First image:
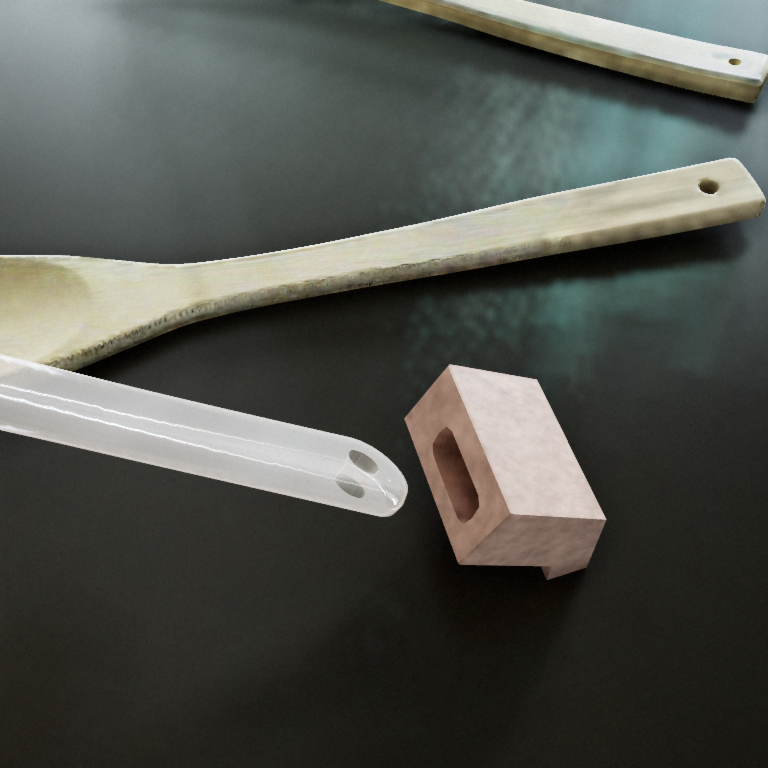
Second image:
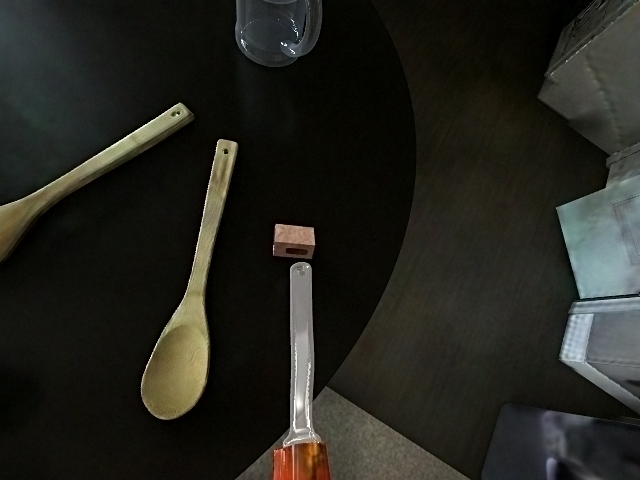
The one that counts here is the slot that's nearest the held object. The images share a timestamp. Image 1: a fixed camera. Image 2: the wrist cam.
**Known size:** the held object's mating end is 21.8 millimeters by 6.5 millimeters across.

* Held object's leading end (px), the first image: (398, 483)
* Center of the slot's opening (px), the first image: (454, 474)
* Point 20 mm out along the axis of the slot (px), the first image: (385, 468)
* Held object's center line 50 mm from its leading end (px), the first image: (199, 441)
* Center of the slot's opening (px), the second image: (296, 251)
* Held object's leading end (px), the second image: (300, 263)
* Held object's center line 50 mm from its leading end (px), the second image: (301, 298)
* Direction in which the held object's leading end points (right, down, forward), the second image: [-0.07, -0.56, 0.83]
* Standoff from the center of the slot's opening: 18.0 mm
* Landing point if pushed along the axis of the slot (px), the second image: (300, 251)
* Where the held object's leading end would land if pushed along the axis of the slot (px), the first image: (461, 487)

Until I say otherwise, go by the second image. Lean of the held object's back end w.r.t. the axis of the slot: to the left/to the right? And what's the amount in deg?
0°

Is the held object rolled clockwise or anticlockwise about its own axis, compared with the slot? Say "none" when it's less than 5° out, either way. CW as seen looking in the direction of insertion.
Anticlockwise

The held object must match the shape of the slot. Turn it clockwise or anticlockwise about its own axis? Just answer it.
Clockwise

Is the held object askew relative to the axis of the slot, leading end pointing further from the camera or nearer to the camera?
Further

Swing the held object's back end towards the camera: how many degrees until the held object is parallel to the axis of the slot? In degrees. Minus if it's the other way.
-7

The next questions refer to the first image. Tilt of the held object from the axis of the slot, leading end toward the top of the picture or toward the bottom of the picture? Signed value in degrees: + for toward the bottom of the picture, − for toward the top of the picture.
6

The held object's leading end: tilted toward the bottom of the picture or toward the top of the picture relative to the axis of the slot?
Down

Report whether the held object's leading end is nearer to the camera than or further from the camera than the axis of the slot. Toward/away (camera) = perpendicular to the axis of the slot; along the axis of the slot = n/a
Nearer

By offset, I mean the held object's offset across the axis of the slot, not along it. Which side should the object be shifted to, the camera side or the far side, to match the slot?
The far side, 2.9 mm.
